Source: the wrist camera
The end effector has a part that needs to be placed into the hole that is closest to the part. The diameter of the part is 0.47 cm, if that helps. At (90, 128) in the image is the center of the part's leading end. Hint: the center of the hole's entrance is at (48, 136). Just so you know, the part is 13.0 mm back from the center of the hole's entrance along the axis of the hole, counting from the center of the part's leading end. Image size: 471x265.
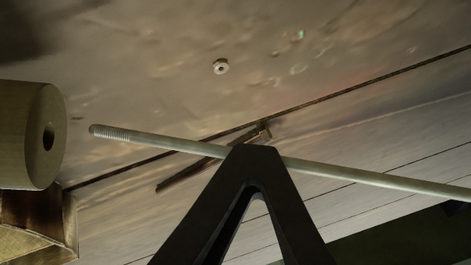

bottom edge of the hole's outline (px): (47, 151)
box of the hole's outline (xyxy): [42, 122, 54, 151]
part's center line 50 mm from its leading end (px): (223, 152)
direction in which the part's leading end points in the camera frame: [-0.98, -0.17, 0.08]
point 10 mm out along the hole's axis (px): (78, 138)
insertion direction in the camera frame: [-0.99, -0.07, -0.14]
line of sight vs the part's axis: 63 deg
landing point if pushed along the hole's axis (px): (52, 126)
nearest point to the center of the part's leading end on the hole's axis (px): (87, 139)

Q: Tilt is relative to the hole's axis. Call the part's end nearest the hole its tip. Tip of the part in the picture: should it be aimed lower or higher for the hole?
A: lower

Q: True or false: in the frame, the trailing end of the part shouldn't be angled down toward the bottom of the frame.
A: True

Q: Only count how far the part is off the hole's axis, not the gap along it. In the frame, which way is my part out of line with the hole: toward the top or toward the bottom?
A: top

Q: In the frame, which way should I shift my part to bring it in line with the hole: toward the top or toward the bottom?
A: bottom

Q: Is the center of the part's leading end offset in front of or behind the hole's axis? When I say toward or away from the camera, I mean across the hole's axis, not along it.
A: behind

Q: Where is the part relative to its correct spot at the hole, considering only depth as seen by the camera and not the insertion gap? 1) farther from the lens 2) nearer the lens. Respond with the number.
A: 1

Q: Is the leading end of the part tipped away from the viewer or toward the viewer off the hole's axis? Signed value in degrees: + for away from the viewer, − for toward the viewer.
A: +13
